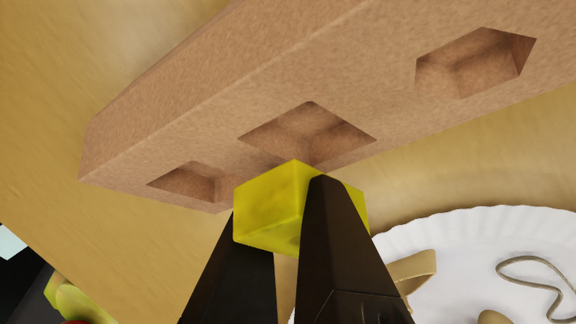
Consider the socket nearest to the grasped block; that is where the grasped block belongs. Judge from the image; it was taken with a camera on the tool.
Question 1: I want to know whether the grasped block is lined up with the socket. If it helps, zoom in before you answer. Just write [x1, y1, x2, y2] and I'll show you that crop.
[150, 0, 440, 290]
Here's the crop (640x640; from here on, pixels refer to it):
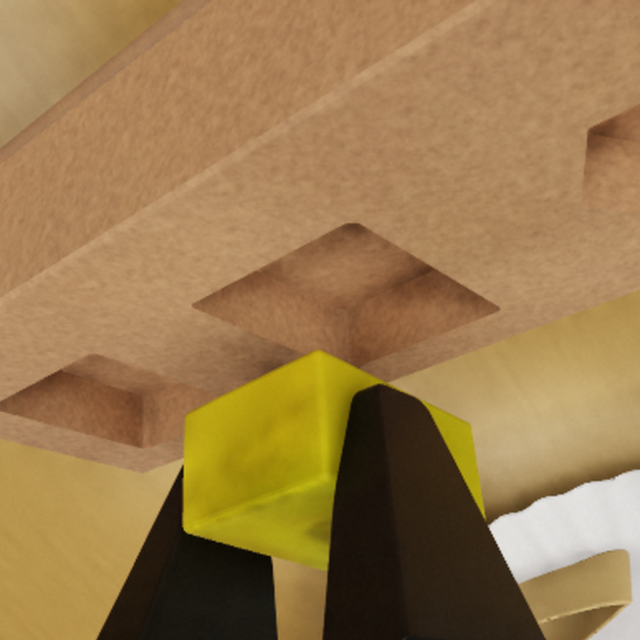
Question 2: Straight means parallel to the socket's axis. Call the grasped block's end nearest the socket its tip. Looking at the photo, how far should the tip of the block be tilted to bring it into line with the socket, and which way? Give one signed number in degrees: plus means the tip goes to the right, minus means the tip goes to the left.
-3.0°
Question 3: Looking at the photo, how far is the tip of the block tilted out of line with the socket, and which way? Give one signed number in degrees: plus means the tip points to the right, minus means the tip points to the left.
3.0°
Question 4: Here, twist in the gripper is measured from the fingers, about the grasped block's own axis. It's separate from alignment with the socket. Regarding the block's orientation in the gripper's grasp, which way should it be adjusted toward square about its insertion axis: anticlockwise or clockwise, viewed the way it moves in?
Clockwise
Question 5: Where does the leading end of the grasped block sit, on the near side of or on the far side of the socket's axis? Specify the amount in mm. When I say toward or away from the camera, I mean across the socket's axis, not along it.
10.2 mm to the far side
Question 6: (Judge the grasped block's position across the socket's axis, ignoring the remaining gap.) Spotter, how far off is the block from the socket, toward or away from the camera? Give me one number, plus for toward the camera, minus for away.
-10.2 mm
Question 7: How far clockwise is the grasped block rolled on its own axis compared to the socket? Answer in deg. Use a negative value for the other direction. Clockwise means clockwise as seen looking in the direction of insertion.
-3.2
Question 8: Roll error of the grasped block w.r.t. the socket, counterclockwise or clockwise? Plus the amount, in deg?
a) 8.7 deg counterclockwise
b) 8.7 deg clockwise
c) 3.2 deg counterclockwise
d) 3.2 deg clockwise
c
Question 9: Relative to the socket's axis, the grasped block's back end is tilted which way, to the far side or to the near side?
near side
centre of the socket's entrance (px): (349, 307)
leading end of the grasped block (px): (329, 416)
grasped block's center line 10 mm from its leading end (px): (329, 482)
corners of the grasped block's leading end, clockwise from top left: (179, 410), (318, 343), (476, 421), (337, 471)
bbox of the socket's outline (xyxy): [185, 219, 505, 371]
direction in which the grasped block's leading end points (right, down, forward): [0.01, -0.88, 0.48]
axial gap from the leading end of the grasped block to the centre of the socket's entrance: 11.8 mm
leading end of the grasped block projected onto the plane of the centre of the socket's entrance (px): (324, 340)
